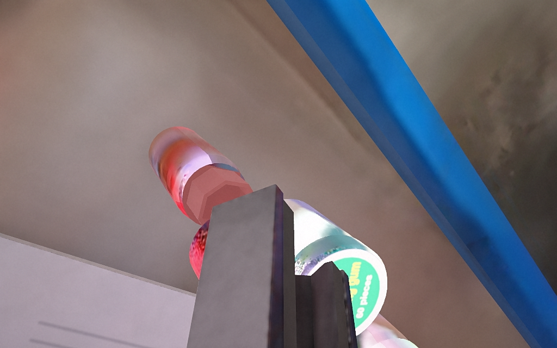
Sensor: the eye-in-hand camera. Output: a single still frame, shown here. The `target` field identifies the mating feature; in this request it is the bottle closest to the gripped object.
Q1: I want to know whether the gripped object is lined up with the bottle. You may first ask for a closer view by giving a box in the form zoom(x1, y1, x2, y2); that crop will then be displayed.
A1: zoom(150, 130, 330, 310)
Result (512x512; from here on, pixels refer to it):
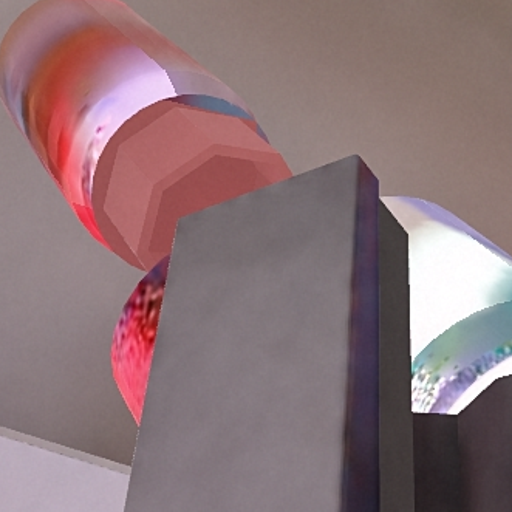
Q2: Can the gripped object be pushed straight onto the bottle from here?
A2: Not yet. Swing the gripped object's rear end 4° left and 12° up in the image, pivoting on its leading end. Shift the gripped object 5.7 mm right and 4.3 mm up in the image. Then guide it straight on.
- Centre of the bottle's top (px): (226, 230)
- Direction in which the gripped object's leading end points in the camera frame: [-0.45, -0.45, 0.77]
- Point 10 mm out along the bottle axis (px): (252, 258)
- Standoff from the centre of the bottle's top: 18.5 mm
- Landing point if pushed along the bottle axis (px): (184, 268)
